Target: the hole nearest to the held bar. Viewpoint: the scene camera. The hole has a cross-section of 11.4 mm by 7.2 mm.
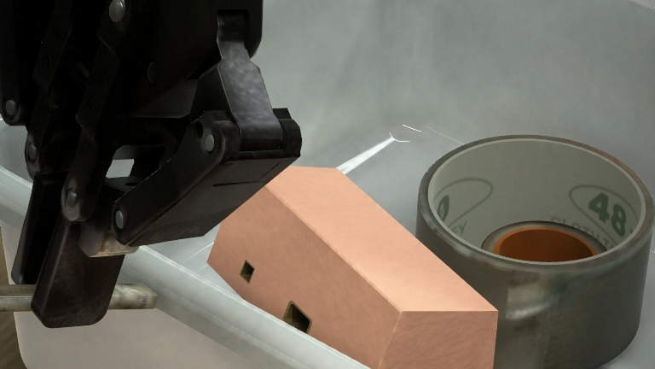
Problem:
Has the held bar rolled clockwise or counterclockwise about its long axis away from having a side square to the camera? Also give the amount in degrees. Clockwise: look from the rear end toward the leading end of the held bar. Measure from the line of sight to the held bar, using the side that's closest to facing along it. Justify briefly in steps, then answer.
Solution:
Across its leading end, its midline runs from [147, 303] to [151, 288]
Square to the camera, that would run from [149, 304] to [149, 287]
So it's rolled about 26° clockwise
=> 26° clockwise
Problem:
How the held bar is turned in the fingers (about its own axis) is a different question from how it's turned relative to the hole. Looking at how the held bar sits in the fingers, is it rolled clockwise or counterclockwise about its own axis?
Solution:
Counterclockwise
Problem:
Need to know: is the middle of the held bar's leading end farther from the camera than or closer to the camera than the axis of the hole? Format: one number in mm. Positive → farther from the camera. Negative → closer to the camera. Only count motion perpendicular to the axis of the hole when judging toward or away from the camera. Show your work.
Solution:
Leading end at [149, 295], hole at [297, 321]
Gap along the axis ≈ 61.2 mm
Pushed straight in, it lands at [306, 296]
Its miss has a component of 8.9 px closer to the camera
Scale that way ≈ 1.99 px/mm
Offset = 8.9 / 1.99 = 4.5 mm
=> -4.5
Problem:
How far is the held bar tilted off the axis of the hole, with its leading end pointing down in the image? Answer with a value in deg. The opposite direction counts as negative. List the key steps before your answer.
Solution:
Leading end at [149, 295]
50 mm back along its center line: [5, 298]
If it were straight, that would be at [6, 295]
The difference has a component of 2.7 px down in the image
At about 3.5 px/mm, that's 2.7 / 3.5 = 0.8 mm
Its rear end leans asin(0.8 / 50) = 1° that way, so its leading end points up in the image
=> -1
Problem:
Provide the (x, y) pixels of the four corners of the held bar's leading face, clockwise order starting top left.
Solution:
[143, 282], [159, 294], [155, 309], [139, 296]
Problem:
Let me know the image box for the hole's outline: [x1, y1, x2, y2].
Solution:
[283, 302, 310, 340]
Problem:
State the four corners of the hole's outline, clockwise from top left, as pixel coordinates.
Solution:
[291, 302], [310, 321], [302, 340], [283, 321]
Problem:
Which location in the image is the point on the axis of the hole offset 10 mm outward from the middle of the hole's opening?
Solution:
[272, 321]
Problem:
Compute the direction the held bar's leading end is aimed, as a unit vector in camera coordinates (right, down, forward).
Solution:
[0.77, 0.02, 0.64]
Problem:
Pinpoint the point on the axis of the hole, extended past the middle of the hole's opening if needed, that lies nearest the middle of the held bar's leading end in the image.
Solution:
[140, 322]
